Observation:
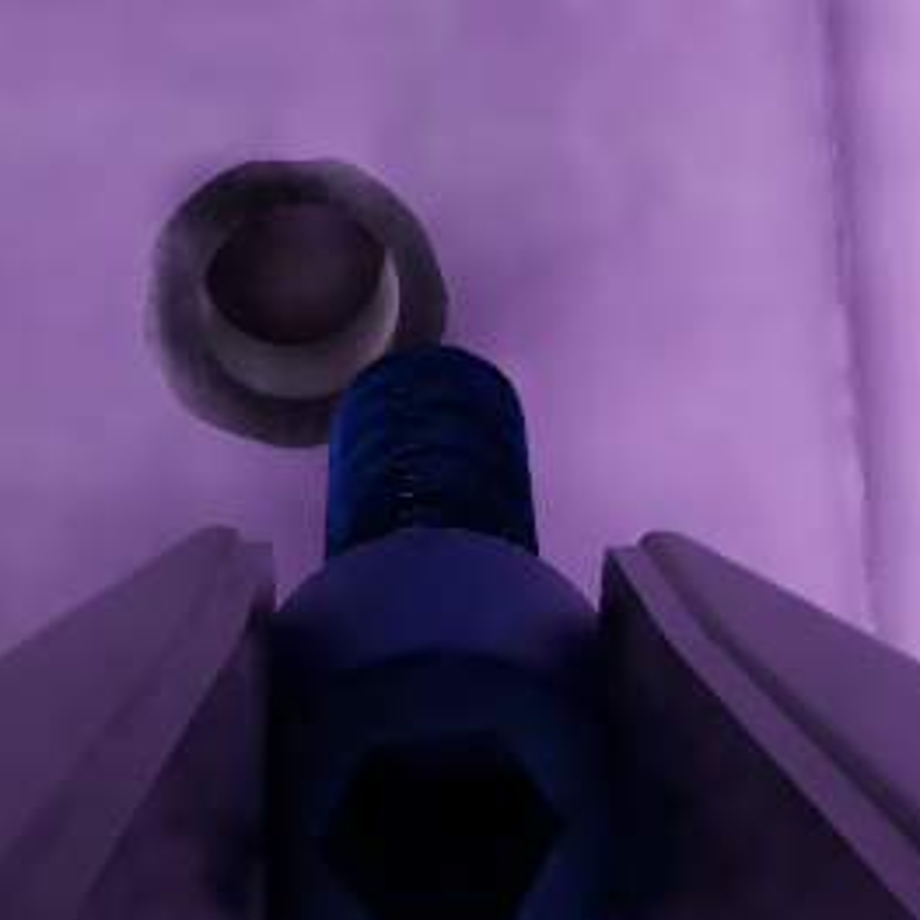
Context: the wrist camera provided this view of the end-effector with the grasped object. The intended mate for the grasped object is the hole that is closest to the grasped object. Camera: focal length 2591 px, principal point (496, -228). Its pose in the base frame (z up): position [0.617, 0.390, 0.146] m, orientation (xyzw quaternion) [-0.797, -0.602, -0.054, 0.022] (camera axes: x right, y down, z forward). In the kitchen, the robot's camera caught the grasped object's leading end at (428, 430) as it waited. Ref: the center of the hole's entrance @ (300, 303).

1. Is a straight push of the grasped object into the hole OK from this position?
No. Swing the grasped object's back end 4° to the right and 10° toward the top of the picture, pivoting on its leading end. Shift the grasped object 5 mm to the left and 4 mm toward the top of the picture. Then push it straight in.
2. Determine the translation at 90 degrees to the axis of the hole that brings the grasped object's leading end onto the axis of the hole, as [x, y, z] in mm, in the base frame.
[-4.9, -3.8, 0.0]
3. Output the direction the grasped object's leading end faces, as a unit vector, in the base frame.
[-0.14, 0.12, -0.98]
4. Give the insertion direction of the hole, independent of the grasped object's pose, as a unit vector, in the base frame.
[0.00, 0.00, -1.00]
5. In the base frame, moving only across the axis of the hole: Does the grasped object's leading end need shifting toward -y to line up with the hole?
Yes
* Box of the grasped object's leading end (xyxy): [330, 338, 526, 521]
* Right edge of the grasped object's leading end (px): (526, 430)
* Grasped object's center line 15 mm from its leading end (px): (433, 615)
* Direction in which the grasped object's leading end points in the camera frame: [-0.04, -0.19, 0.98]
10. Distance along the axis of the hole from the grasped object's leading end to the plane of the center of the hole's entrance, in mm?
Can't tell exactly when looking along the axis: probably 5 to 17 mm. A look from the side would help.
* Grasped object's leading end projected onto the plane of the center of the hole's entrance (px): (413, 382)
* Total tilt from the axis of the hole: 10°
